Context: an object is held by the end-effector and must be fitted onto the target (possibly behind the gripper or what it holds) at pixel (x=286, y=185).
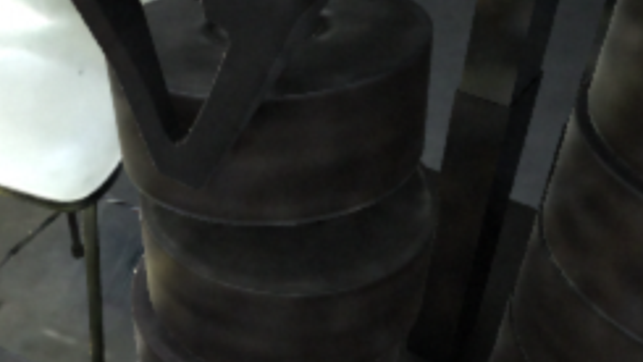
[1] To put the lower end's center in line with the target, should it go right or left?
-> right
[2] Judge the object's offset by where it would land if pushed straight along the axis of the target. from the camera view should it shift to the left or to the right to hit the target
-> to the right
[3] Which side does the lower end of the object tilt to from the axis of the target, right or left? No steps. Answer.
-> right
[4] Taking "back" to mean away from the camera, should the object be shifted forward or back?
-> forward
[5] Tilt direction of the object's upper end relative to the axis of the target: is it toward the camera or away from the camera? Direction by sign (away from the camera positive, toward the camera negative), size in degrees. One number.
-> 5
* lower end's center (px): (270, 140)
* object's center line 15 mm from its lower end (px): (268, 99)
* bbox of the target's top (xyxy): [138, 106, 440, 293]
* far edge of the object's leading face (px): (273, 78)
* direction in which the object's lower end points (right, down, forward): [0.08, 0.85, 0.53]
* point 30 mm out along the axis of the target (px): (289, 107)
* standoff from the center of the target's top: 11.0 mm
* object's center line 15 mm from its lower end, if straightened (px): (271, 101)
